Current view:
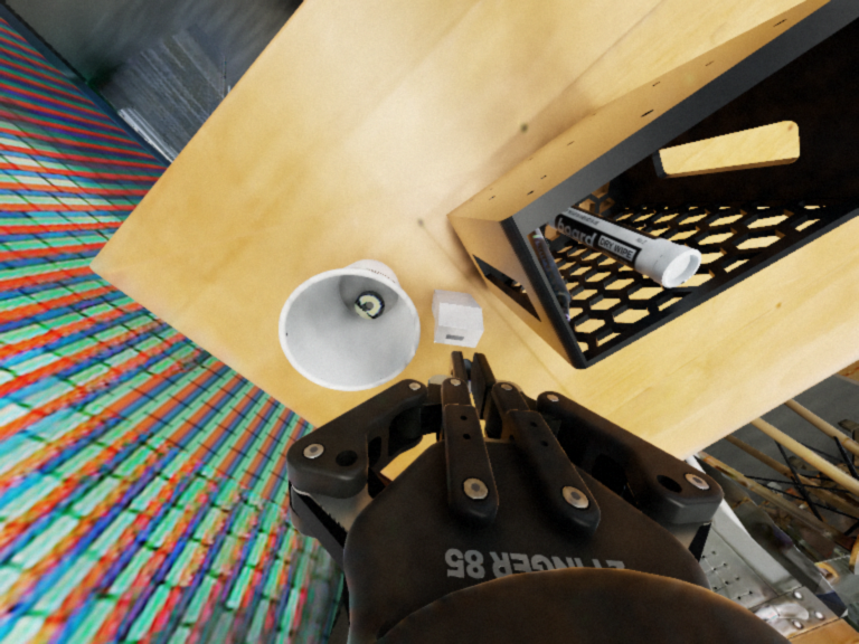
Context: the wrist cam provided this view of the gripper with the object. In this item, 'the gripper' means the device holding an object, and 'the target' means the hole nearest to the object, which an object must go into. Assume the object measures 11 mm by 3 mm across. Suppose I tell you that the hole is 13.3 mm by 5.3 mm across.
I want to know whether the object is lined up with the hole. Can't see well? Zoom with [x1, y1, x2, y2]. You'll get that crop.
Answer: [390, 290, 510, 410]
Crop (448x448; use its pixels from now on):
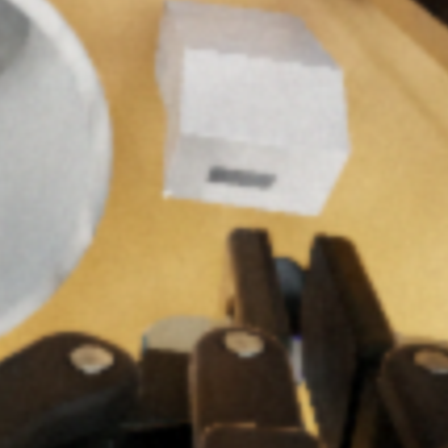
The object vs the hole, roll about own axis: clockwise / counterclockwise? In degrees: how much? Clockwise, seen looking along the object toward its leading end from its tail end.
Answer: Unclear from this view: probably between 14° clockwise and 16° counterclockwise. I'd look again from closer, or from another side.
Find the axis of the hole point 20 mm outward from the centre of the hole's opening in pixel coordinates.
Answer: (242, 263)
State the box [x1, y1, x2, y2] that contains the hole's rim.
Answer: [206, 166, 277, 190]
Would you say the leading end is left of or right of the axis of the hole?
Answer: right
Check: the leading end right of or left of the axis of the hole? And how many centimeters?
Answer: right, 0.7 cm
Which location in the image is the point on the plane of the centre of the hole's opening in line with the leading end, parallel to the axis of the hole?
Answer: (275, 143)
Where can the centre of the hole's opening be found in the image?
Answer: (241, 178)
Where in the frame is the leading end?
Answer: (279, 259)
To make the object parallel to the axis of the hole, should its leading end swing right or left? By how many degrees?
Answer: left, 4°
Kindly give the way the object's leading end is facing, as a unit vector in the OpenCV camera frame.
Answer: [0.11, -0.81, 0.58]
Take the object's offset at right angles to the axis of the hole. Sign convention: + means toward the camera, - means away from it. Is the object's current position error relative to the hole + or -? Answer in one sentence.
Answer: The error is +.
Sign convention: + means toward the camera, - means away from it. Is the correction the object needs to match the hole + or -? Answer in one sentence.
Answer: The correction is -.
